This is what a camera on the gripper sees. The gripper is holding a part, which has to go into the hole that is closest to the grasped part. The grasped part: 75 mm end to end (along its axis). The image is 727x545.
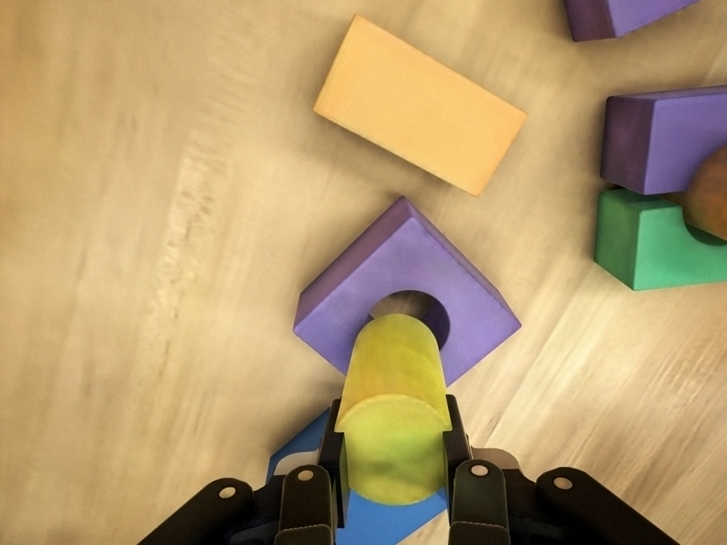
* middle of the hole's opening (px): (407, 329)
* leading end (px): (395, 353)
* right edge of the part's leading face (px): (438, 346)
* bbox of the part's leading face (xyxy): [353, 313, 438, 391]
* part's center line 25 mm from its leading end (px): (395, 378)
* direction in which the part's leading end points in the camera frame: [0.07, -0.24, 0.97]
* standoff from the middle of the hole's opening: 7.1 mm
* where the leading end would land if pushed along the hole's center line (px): (394, 345)
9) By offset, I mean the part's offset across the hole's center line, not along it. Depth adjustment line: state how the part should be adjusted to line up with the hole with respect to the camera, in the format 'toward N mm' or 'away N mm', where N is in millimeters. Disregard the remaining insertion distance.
toward 7.1 mm
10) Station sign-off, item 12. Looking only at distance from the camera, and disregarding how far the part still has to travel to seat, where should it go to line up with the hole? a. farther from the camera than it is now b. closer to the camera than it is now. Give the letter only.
b
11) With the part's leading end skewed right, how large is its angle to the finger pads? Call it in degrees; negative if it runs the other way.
0
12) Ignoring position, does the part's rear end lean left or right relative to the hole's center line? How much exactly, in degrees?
4 deg left
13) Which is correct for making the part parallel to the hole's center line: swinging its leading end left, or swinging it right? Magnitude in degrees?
4 deg left
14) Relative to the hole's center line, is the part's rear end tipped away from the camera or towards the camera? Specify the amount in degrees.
9 deg towards
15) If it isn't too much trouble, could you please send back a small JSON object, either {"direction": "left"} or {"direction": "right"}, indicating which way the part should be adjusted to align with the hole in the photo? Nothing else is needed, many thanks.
{"direction": "right"}
